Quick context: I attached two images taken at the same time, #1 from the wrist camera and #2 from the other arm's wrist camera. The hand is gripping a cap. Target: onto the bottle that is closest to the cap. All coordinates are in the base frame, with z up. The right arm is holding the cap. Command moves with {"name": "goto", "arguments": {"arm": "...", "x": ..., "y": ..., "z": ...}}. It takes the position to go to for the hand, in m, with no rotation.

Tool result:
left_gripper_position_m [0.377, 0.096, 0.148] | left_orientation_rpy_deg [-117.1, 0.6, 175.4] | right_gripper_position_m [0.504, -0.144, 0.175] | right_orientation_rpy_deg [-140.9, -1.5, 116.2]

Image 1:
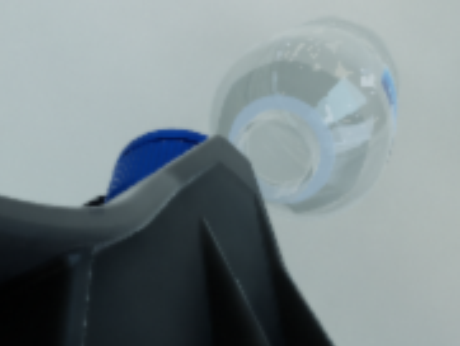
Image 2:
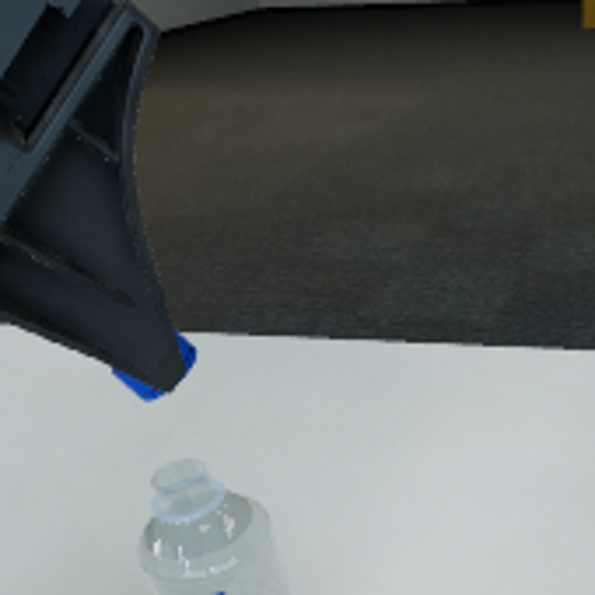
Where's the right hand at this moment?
[0.504, -0.144, 0.175]
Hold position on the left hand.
{"name": "goto", "arguments": {"arm": "left", "x": 0.377, "y": 0.096, "z": 0.148}}
